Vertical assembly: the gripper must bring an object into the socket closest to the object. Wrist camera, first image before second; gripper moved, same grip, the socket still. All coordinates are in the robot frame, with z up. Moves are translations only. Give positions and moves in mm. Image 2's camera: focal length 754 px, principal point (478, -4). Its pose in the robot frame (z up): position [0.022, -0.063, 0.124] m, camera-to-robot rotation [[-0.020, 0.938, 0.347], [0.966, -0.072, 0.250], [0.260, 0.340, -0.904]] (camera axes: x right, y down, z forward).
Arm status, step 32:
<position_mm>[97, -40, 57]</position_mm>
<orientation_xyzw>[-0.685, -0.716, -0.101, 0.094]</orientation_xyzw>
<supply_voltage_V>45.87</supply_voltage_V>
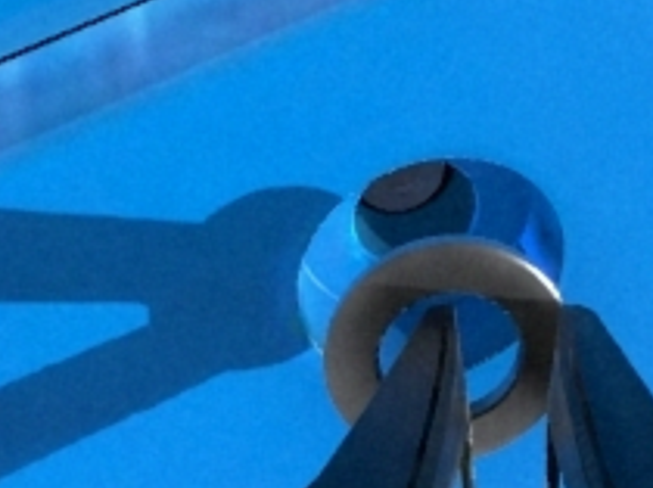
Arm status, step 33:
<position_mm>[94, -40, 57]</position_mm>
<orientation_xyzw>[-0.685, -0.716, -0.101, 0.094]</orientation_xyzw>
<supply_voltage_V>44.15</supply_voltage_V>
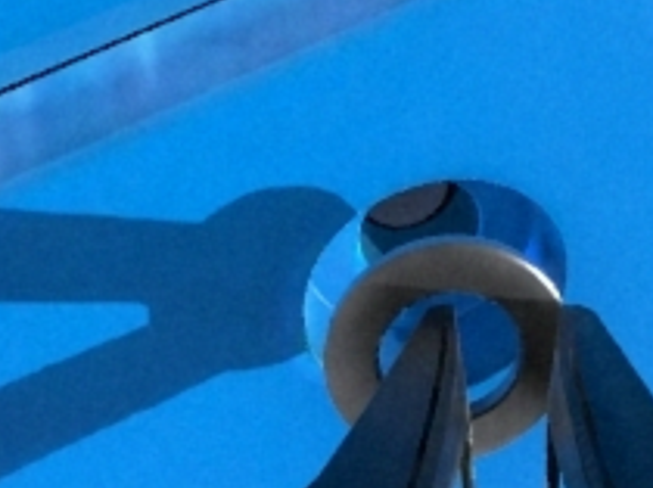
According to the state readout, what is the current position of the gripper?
[94, -40, 57]
